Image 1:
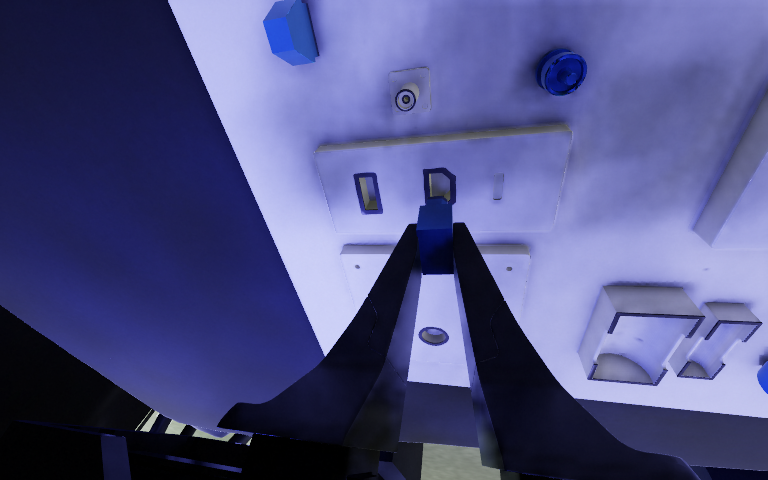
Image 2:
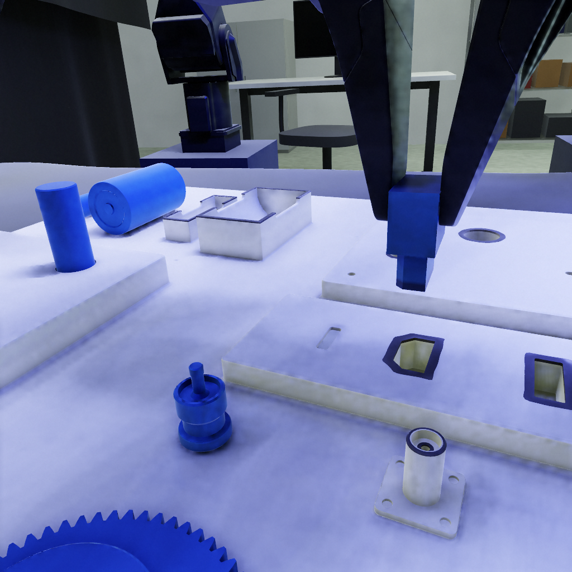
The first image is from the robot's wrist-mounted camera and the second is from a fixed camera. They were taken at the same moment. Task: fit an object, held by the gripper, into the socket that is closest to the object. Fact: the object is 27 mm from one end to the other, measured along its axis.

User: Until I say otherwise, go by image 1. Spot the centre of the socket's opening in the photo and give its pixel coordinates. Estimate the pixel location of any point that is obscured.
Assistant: (439, 190)

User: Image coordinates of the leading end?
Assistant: (438, 213)

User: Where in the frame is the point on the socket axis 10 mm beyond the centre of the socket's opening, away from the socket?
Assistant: (439, 200)

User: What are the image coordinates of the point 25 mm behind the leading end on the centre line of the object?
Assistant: (436, 250)

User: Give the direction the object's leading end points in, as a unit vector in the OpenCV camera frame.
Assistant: [0.17, -0.60, 0.78]

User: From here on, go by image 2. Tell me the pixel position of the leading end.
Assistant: (414, 278)

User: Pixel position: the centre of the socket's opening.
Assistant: (413, 353)

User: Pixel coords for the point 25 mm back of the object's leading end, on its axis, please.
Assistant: (420, 189)

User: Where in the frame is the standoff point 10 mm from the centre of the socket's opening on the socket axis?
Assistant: (415, 324)

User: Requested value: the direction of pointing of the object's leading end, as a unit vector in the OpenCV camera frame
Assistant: [0.05, 0.91, 0.41]

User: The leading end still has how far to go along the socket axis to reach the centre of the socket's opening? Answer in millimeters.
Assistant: 26.3 mm

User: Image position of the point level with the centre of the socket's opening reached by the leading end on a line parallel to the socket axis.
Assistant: (409, 357)

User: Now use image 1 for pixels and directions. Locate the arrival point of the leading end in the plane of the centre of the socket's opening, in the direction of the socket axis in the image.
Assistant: (441, 185)

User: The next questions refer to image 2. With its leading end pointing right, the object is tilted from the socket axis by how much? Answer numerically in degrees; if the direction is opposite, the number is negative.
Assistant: 1

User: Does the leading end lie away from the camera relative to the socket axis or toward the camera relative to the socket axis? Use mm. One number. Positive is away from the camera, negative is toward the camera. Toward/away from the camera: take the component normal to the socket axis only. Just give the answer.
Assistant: -2.7

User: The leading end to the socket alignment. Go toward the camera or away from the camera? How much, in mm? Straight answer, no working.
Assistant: away, 2.7 mm

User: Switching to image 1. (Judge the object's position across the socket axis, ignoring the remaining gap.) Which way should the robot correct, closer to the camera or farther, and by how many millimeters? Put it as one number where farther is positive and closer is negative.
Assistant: +2.9 mm

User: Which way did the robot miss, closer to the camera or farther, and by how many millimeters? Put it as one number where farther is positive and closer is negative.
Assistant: -2.9 mm
